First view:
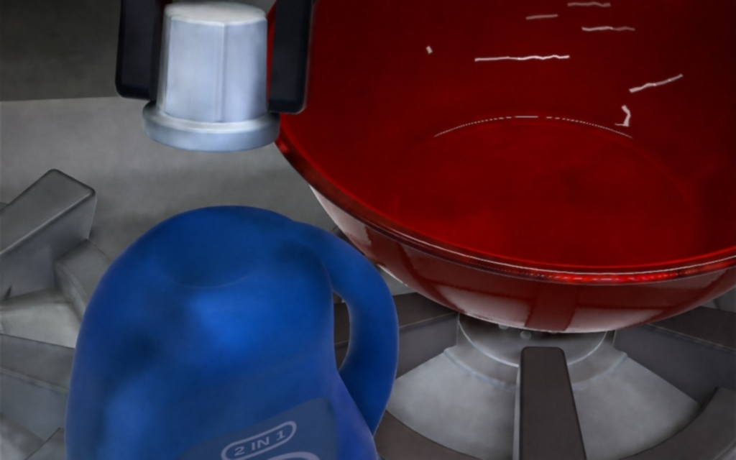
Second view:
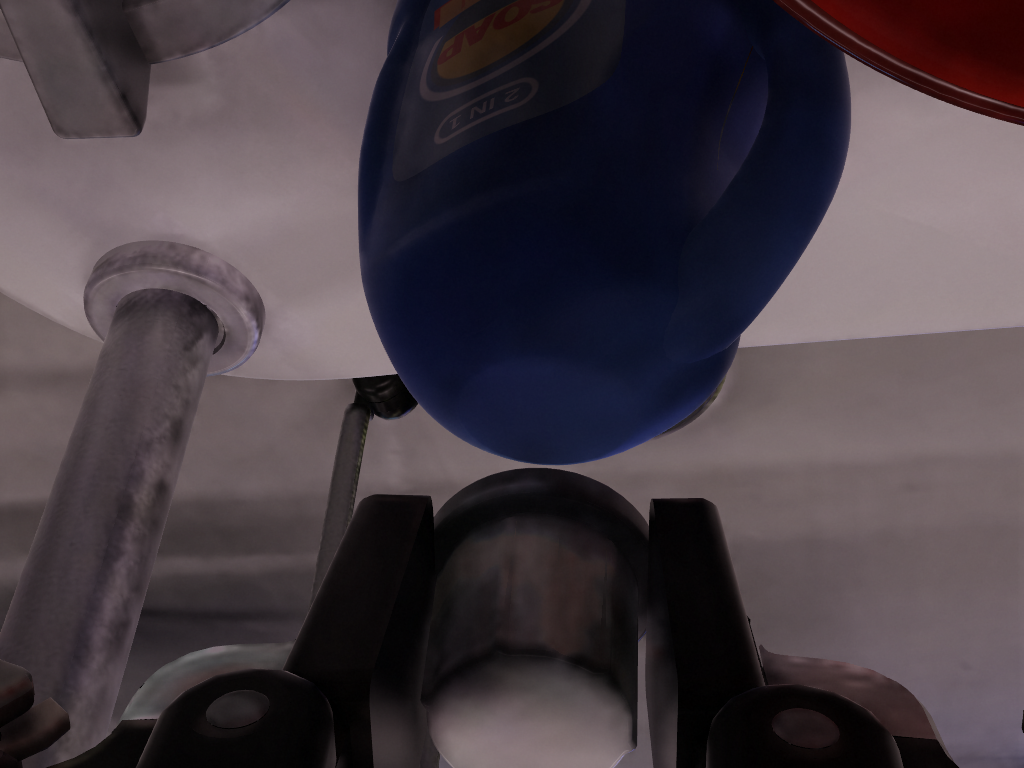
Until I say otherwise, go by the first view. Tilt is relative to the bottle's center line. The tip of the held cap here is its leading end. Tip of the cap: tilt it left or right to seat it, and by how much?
Right by 5°
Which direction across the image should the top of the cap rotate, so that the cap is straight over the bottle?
Left
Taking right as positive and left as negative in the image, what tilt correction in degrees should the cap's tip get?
5°
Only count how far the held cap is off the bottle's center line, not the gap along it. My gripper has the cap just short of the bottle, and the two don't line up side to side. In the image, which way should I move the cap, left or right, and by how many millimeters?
Left, 1.4 mm
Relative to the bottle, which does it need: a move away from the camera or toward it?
toward
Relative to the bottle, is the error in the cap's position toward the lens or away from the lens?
Away from the lens
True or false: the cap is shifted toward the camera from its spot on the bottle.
False
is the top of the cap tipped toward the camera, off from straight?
no
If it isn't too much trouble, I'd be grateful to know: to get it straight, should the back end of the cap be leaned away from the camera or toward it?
Toward
